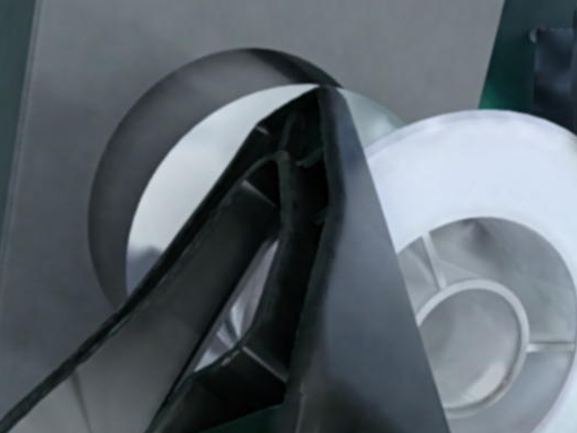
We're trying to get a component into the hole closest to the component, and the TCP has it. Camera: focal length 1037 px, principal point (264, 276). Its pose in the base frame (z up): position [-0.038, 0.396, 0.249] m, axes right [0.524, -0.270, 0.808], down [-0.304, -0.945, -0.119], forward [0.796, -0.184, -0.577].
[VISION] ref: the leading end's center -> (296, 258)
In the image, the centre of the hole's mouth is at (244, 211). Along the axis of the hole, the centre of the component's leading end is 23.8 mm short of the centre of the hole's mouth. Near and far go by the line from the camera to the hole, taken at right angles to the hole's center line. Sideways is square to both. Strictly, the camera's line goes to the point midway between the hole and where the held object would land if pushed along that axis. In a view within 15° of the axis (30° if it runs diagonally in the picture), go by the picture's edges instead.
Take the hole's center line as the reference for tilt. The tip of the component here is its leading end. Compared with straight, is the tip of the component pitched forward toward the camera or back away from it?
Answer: The tip is pitched back away from the camera.
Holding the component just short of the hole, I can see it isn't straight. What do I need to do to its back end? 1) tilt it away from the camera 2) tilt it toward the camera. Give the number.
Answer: 1
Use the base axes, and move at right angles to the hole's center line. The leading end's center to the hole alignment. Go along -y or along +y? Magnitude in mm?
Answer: 2.6 mm +y
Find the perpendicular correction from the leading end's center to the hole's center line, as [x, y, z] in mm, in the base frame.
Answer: [1.6, 2.6, 1.7]
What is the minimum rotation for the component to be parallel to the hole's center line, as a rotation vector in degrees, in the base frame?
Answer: [3, 5, 3]
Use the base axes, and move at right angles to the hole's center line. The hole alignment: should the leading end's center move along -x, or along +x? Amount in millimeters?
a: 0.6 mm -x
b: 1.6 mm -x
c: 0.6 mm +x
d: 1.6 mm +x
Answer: d
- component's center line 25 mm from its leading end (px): (359, 295)
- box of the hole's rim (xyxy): [88, 48, 378, 361]
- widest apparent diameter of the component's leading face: 347 px
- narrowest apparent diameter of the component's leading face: 307 px
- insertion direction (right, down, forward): [-0.50, -0.30, 0.82]
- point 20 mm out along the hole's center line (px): (294, 236)
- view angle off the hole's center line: 33°
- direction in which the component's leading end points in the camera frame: [-0.40, -0.26, 0.88]
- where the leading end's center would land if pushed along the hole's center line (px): (236, 226)
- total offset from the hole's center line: 3.5 mm
